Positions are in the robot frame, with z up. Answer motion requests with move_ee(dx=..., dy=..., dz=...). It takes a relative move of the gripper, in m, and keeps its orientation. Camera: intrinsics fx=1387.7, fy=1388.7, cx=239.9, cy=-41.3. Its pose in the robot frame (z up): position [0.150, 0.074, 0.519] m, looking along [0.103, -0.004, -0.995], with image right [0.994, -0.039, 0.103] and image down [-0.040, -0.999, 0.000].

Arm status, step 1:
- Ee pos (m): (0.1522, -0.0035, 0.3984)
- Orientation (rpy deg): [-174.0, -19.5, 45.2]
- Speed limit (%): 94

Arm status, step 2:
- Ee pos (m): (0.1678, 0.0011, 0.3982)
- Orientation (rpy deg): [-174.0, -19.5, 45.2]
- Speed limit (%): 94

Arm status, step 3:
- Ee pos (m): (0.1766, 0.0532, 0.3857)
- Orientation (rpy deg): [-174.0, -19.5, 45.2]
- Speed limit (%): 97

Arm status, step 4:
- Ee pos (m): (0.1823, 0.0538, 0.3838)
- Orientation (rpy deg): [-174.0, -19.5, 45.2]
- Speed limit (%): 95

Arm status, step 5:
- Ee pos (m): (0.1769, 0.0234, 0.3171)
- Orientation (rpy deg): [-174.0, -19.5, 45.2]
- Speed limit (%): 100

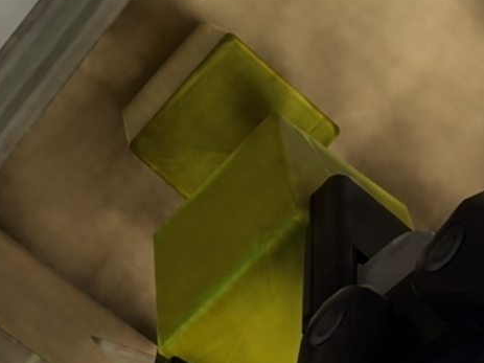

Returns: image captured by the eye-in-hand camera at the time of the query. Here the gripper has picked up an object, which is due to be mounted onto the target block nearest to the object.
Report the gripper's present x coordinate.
0.1769
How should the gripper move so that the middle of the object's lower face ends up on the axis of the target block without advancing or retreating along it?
move_ee(dx=-0.0027, dy=0.0078, dz=0.0000)
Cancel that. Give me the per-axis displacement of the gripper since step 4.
(-0.0054, -0.0304, -0.0667)
